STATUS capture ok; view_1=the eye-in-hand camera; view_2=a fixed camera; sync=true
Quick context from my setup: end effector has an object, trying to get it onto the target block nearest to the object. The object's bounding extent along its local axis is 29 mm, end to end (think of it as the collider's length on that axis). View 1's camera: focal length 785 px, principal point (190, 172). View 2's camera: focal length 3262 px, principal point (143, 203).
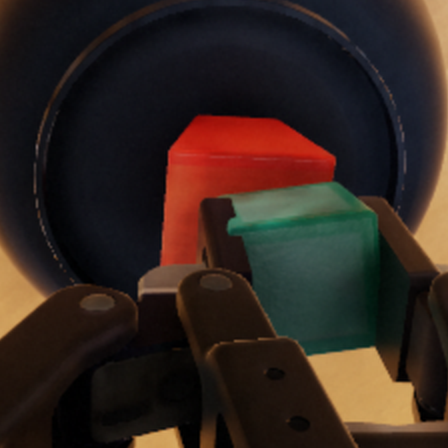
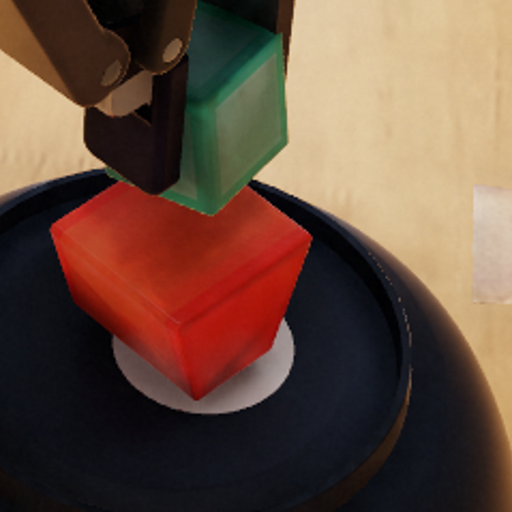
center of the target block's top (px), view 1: (246, 227)
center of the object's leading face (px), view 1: (281, 246)
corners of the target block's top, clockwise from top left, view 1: (169, 149), (337, 157), (316, 299), (159, 294)
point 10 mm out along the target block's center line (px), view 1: (252, 246)
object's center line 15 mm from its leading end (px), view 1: (294, 266)
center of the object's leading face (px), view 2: (198, 160)
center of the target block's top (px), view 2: (182, 228)
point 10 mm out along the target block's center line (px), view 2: (185, 195)
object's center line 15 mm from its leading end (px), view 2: (193, 102)
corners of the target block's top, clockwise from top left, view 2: (48, 223), (185, 135), (315, 234), (178, 328)
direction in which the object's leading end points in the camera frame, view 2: [0.08, 0.77, 0.63]
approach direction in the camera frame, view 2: [-0.06, 0.70, 0.72]
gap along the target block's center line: 14.5 mm
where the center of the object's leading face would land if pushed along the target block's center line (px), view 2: (192, 209)
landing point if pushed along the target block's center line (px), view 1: (270, 219)

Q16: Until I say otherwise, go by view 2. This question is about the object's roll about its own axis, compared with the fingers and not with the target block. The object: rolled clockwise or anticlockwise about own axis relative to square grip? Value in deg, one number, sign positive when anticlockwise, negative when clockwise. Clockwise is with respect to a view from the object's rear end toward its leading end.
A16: +8

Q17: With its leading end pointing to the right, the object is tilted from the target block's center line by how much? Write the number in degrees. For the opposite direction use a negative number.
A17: +9

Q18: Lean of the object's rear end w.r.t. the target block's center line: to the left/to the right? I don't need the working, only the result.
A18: left

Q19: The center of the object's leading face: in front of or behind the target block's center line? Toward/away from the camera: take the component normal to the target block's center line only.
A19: behind

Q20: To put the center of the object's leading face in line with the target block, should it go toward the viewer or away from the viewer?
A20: toward

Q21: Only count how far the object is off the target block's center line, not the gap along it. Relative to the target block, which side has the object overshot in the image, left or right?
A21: Right

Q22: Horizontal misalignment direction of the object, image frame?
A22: right

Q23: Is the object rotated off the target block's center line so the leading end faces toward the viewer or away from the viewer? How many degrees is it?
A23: toward, 6°

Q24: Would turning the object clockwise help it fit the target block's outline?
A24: Yes.
